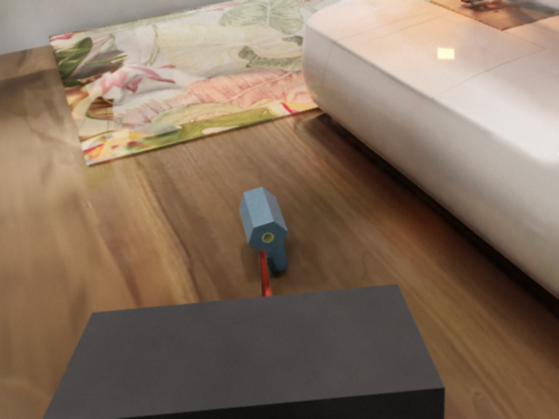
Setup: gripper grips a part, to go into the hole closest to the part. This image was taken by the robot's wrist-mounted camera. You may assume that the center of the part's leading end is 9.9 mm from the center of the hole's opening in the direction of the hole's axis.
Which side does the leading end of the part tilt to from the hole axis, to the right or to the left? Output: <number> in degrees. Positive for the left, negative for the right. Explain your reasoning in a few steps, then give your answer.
Leading end at [262, 251]
20 mm back along its center line: [264, 279]
If it were straight, that would be at [269, 277]
The difference has a component of 5.5 px to the left
At about 2.09 px/mm, that's 5.5 / 2.09 = 2.6 mm
Its back end leans asin(2.6 / 20) = 7° that way, so its leading end points to the right
Final answer: -7
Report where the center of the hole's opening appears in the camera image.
[268, 237]
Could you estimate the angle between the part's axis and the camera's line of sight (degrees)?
42°
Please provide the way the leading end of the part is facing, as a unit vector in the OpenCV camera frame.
[-0.08, -0.61, 0.79]
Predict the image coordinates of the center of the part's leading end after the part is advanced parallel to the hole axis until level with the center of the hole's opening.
[258, 239]
